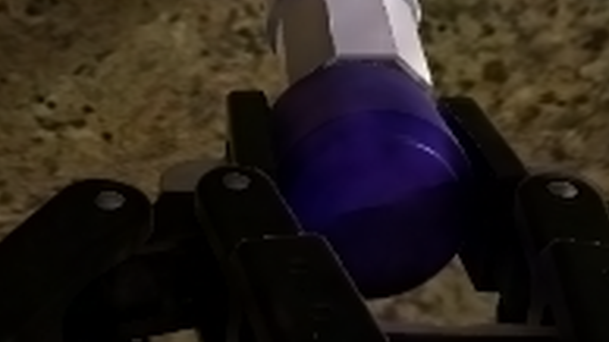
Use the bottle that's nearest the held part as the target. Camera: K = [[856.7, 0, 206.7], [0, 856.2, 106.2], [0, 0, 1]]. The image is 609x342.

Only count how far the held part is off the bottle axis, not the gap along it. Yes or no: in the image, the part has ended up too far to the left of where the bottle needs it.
Yes
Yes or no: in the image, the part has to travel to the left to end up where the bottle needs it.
No
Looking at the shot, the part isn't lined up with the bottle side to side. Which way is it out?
Left
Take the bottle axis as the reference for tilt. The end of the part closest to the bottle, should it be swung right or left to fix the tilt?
It should be swung right.
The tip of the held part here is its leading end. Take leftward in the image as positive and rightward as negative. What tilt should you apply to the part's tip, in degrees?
-6°
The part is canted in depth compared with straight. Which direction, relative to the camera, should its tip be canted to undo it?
Toward the camera
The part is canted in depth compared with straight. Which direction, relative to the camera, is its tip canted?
Away from the camera
